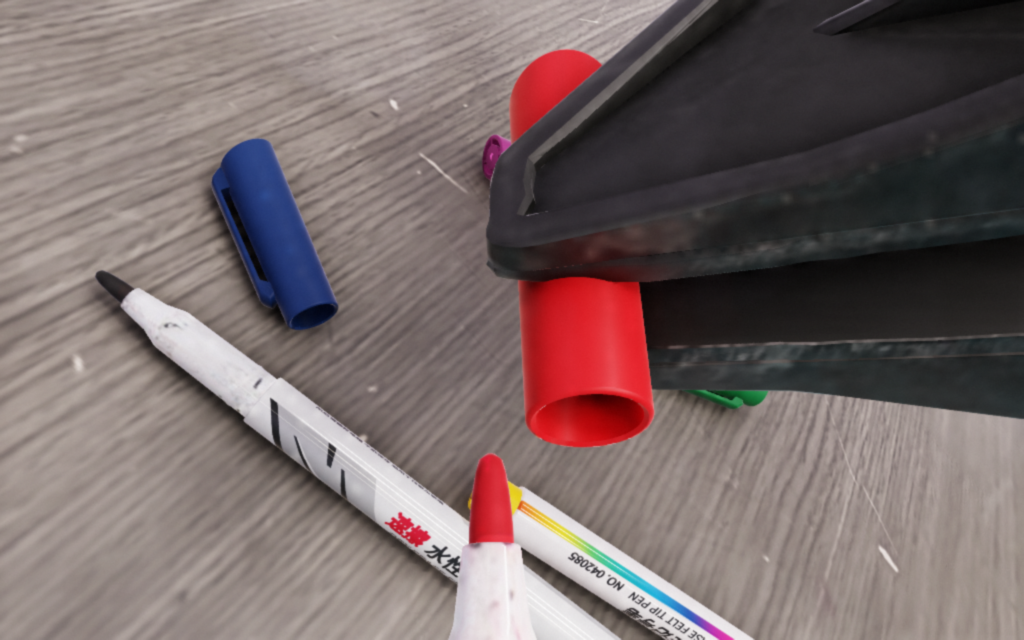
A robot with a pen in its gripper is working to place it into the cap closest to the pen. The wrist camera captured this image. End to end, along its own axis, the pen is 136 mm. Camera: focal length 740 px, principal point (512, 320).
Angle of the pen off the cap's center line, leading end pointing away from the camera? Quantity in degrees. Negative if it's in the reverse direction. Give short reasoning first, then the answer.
If it were straight, the pen would be seen about 66° from end-on
It's seen about 77° from end-on
Its rear end leans 77 - 66 = 11° further from the camera, so its leading end points nearer to the camera
Answer: -11

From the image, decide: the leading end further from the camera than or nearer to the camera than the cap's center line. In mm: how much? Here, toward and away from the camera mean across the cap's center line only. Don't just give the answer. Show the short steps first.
Leading end at (490, 454), cap at (589, 421)
Gap along the axis ≈ 3.1 mm
Pushed straight in, it lands at (490, 419)
Its miss has a component of 6.4 px nearer to the camera
Scale that way ≈ 5.38 px/mm
Offset = 6.4 / 5.38 = 1.2 mm
Answer: nearer, 1.2 mm

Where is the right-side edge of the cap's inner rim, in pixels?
(644, 419)

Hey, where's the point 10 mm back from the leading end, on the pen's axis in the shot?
(491, 586)

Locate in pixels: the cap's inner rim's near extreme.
(591, 396)

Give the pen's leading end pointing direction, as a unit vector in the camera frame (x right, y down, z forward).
[-0.02, -0.92, 0.40]

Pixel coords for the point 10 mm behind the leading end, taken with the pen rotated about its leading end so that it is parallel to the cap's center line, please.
(490, 582)

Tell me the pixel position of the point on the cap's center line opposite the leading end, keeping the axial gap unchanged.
(592, 456)
